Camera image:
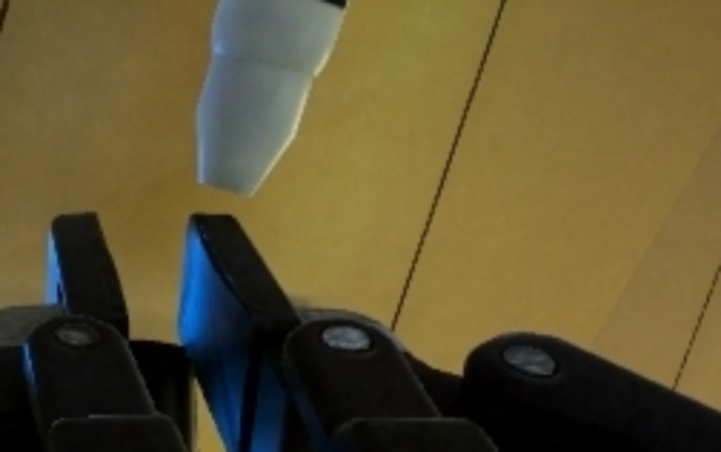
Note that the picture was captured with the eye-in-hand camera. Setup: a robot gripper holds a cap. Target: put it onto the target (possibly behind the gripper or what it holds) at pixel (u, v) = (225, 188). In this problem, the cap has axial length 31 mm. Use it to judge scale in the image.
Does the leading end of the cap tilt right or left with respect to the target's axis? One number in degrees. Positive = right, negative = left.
-14

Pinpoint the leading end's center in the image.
[141, 349]

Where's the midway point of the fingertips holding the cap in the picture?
[137, 267]

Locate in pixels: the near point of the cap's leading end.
[137, 360]

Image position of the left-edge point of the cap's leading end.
[89, 345]

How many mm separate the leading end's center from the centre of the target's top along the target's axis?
26.4 mm

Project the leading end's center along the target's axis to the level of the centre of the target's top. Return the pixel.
[193, 180]
